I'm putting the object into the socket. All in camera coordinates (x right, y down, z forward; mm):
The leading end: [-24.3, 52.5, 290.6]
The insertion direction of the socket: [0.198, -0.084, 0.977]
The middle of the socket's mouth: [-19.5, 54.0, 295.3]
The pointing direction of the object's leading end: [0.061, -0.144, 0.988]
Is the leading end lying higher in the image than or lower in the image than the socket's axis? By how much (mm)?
2 mm higher
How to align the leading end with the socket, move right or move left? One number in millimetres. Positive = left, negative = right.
-4
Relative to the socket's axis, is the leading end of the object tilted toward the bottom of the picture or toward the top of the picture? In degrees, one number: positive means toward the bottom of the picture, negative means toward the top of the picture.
-3.4
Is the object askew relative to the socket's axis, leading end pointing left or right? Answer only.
left
